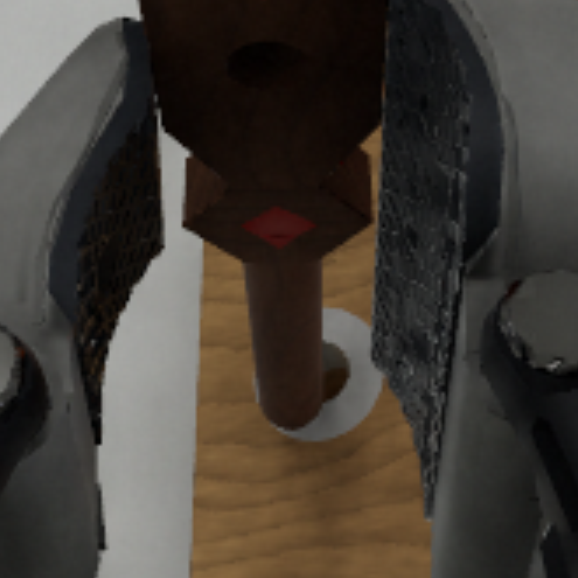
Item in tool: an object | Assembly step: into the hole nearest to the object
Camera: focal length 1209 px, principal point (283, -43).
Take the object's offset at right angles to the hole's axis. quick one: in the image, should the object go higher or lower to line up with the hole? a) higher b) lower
a

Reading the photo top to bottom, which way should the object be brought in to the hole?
Toward the top

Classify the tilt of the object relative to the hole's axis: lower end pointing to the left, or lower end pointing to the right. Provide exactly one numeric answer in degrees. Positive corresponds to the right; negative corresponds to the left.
-15

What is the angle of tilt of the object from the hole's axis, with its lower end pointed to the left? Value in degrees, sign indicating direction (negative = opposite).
15

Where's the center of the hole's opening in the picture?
(318, 372)

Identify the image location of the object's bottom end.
(291, 405)

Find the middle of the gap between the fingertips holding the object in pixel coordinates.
(269, 35)

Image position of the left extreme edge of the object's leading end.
(263, 405)

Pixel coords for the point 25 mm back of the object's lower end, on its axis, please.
(287, 346)

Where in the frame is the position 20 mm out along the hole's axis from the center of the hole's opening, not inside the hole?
(286, 326)

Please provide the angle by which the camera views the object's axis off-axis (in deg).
20

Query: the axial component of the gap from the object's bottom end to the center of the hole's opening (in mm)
3.4

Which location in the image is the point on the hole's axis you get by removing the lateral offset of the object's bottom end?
(313, 364)

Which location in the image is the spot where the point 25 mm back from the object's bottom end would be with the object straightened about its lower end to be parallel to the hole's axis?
(246, 348)

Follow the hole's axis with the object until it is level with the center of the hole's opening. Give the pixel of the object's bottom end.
(297, 412)
